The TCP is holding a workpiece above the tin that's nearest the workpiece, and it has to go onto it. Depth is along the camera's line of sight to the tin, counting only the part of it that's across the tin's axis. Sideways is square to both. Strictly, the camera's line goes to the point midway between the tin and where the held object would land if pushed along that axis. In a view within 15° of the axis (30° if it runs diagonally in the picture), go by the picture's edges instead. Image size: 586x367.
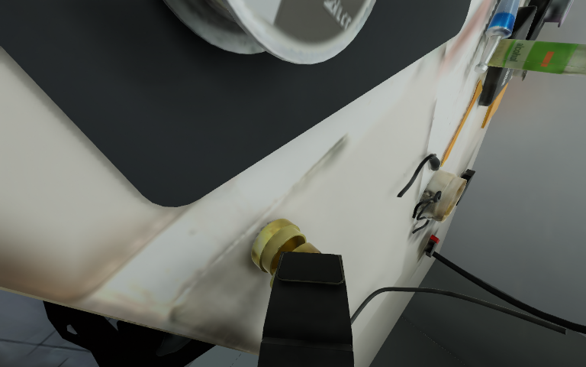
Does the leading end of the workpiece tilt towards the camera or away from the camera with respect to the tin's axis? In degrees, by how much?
7° towards
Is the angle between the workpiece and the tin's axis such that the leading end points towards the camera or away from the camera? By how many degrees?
7° towards
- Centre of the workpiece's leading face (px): (292, 266)
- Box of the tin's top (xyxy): [269, 233, 306, 277]
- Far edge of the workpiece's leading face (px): (299, 271)
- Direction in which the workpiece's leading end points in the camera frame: [-0.69, -0.51, 0.52]
